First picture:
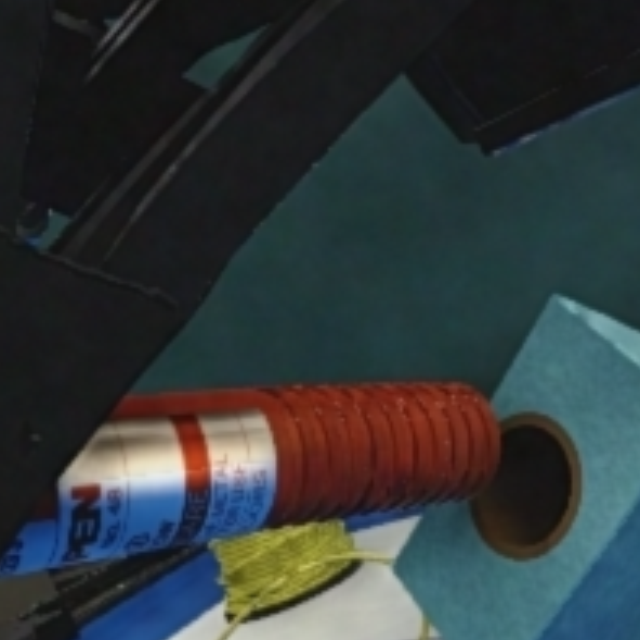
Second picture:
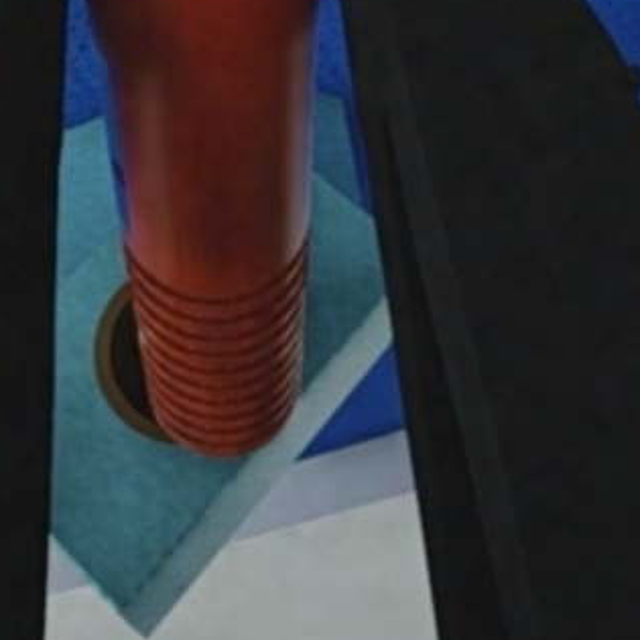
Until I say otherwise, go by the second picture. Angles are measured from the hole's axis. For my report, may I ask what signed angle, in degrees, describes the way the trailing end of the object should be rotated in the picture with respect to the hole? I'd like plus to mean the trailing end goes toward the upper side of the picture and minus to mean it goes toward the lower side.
-11°
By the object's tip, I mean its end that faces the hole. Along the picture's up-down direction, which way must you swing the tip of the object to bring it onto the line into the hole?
Upward
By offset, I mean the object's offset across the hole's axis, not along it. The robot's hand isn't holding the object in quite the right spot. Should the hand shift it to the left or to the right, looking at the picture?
It should shift it to the left.
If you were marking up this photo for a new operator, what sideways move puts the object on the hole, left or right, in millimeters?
Left, 5 mm
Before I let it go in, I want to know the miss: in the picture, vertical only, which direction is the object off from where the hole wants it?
Down
